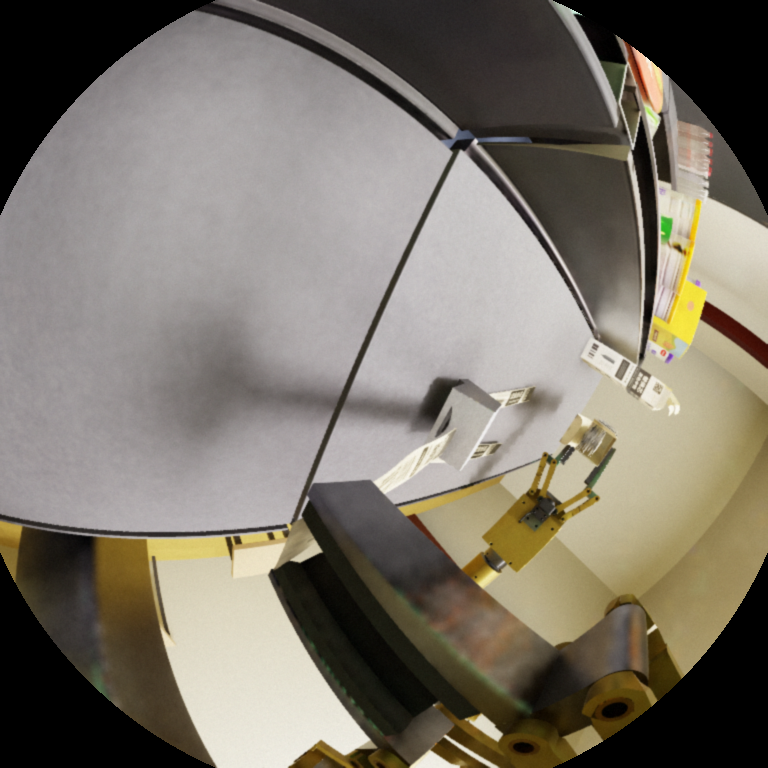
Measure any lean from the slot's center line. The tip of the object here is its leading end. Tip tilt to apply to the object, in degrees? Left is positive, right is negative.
-3.0°

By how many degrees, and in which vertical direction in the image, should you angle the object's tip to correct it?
4.9° up

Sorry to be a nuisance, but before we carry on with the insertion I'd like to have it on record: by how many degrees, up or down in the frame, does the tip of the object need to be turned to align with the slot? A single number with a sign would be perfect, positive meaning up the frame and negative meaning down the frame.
+4.9°

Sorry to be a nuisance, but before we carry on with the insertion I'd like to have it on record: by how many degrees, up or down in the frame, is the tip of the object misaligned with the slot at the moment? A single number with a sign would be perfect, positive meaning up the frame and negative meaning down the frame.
-4.9°

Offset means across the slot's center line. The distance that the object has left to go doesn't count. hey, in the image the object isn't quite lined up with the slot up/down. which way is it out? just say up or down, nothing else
down

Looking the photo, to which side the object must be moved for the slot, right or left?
Left

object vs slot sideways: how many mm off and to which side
7 mm, right
